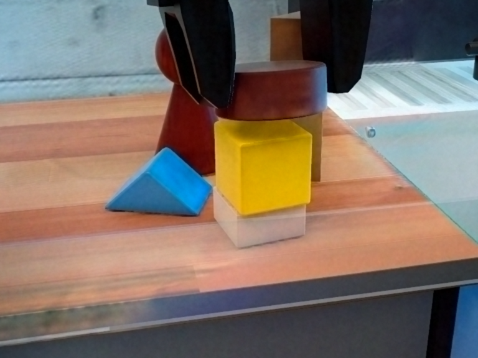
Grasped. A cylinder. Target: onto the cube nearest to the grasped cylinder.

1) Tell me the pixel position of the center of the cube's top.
(261, 127)

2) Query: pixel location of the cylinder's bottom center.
(270, 111)

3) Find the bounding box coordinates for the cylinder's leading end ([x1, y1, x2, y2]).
[214, 103, 327, 121]

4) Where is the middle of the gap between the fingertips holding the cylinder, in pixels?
(269, 98)

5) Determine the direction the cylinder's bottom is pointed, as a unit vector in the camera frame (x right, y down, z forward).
[0.06, 0.97, 0.25]

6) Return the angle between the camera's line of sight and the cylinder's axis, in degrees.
81

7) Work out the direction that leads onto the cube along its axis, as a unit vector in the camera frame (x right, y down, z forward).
[0.01, 0.92, 0.40]

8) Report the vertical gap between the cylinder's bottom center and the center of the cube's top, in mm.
7

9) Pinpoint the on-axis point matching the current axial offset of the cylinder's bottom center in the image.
(261, 109)

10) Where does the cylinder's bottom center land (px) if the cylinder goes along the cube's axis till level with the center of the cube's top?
(270, 130)

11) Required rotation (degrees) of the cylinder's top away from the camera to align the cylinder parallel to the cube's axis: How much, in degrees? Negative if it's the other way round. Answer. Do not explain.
-9

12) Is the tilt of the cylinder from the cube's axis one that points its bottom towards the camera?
yes

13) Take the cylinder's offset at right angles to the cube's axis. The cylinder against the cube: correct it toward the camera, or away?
away

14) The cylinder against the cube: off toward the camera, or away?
toward the camera
